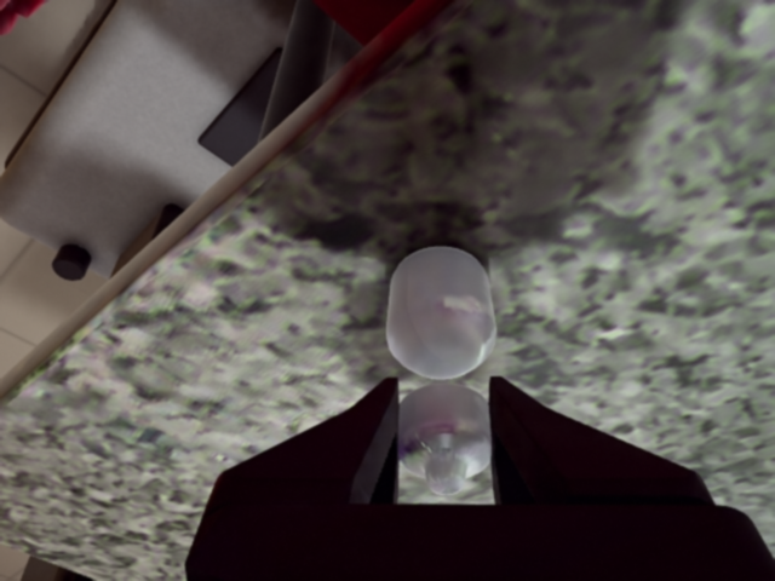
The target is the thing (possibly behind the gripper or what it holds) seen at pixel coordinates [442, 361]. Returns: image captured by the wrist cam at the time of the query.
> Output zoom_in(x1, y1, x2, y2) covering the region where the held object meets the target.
zoom_in(310, 290, 570, 550)
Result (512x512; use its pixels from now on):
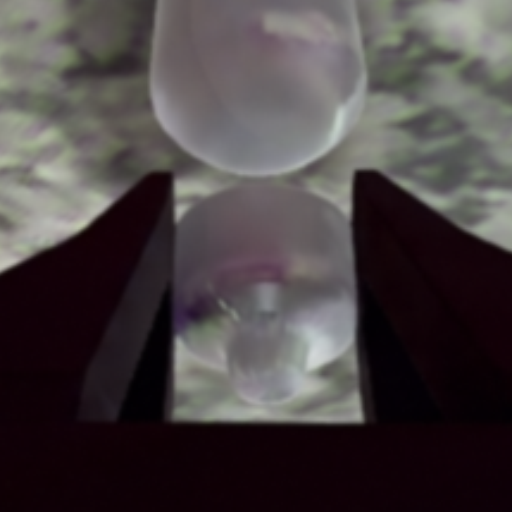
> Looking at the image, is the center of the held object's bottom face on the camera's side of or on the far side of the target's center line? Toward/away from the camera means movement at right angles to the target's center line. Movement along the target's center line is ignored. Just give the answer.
Camera's side
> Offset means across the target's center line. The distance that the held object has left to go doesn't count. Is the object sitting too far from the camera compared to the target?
No
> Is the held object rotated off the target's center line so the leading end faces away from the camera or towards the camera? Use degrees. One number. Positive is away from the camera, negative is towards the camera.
0.9
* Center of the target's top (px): [259, 139]
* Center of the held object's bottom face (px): [262, 238]
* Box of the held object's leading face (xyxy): [170, 179, 355, 292]
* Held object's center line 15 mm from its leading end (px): [266, 343]
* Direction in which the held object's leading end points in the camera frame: [0.03, -0.69, 0.72]
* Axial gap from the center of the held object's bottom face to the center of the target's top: 17 mm
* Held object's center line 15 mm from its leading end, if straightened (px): [266, 344]
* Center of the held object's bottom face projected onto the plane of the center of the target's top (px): [259, 131]
